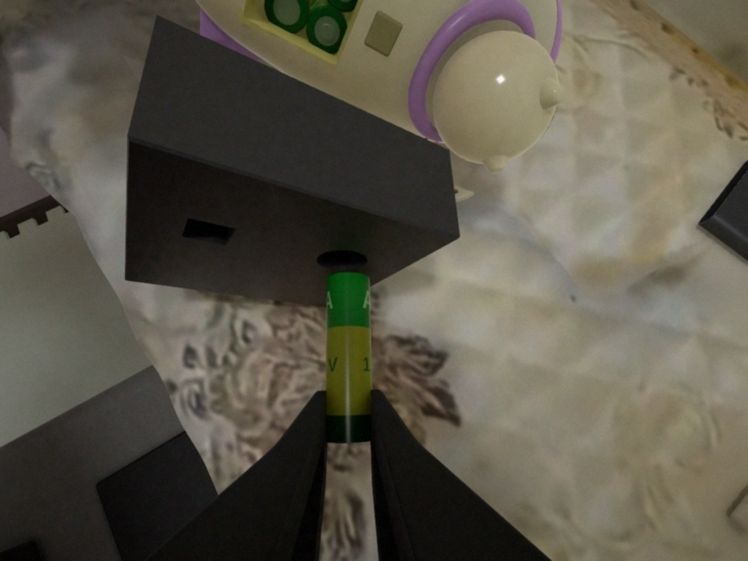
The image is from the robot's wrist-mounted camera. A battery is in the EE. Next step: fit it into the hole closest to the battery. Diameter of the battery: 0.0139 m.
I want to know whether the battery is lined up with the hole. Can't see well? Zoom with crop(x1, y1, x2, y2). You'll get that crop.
crop(210, 210, 460, 460)
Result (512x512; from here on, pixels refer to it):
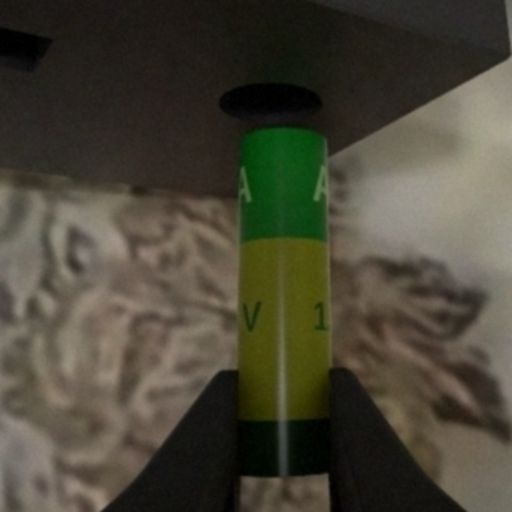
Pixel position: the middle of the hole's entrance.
(270, 104)
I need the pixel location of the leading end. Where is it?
(283, 134)
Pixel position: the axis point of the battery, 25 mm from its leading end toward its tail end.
(284, 290)
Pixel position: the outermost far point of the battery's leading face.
(283, 147)
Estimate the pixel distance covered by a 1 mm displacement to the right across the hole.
6.6
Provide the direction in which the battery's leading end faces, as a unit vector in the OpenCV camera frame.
[-0.02, -0.95, 0.31]
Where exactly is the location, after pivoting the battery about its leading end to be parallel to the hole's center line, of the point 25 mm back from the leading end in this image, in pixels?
(285, 289)
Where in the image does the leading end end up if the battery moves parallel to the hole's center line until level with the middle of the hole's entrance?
(283, 124)
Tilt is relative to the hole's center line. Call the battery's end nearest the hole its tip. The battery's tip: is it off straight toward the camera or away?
Toward, by 1.9°.
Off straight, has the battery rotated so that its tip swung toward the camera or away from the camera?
Toward the camera
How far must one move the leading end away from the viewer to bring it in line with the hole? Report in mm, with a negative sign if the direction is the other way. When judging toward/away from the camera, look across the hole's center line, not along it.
-8.1
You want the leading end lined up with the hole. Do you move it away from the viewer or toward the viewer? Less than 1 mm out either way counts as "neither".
toward
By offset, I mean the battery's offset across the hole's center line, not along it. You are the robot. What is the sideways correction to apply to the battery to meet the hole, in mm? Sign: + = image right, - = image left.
-2.0 mm
